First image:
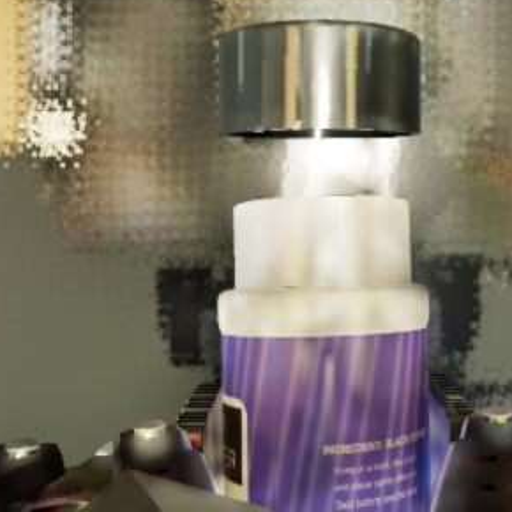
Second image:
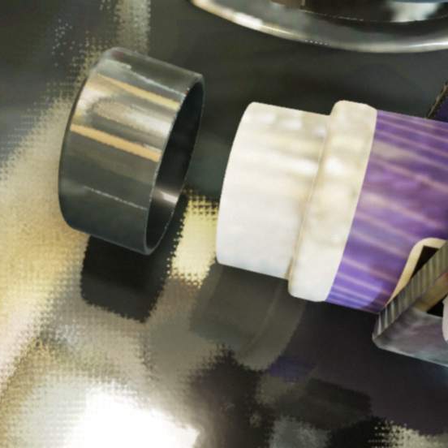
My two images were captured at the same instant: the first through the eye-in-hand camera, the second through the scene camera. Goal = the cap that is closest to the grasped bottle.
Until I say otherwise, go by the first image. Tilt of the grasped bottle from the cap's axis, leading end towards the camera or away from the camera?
Away
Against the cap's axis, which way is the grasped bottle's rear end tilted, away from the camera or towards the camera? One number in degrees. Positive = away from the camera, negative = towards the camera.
-9
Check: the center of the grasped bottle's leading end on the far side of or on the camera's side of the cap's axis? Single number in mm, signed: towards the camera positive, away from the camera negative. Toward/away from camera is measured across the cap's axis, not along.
2
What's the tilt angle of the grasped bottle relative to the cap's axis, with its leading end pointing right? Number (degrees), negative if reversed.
-1
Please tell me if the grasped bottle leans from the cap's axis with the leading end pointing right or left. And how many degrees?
1° left
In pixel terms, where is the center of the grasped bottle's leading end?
[321, 205]
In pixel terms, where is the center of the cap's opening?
[320, 134]
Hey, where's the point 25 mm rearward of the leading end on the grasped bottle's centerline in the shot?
[324, 319]
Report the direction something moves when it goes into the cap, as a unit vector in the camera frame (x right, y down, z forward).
[0.00, -1.00, -0.09]
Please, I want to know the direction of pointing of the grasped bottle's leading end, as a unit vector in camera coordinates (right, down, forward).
[-0.03, -1.00, 0.08]
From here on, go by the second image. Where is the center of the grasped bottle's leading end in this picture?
[236, 186]
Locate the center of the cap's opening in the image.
[175, 169]
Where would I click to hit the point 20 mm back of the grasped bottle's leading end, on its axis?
[317, 203]
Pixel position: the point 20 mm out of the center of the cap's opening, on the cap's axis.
[252, 196]
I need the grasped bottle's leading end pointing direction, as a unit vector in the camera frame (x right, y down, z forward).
[-0.96, -0.25, 0.14]
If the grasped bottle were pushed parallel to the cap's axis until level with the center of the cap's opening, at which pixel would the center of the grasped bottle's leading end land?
[176, 164]
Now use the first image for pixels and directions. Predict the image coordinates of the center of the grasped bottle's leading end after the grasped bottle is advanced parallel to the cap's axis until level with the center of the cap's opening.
[321, 134]
